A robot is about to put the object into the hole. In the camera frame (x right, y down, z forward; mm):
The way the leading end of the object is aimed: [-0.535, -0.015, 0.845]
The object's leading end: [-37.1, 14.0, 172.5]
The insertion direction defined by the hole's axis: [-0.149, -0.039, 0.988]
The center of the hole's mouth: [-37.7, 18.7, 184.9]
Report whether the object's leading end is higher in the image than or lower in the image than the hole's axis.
higher
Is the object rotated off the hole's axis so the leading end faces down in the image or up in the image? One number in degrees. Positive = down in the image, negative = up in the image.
+1.1
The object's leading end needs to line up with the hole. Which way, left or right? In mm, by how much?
right, 1.3 mm
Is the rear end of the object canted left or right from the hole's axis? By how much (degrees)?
right, 23.7°
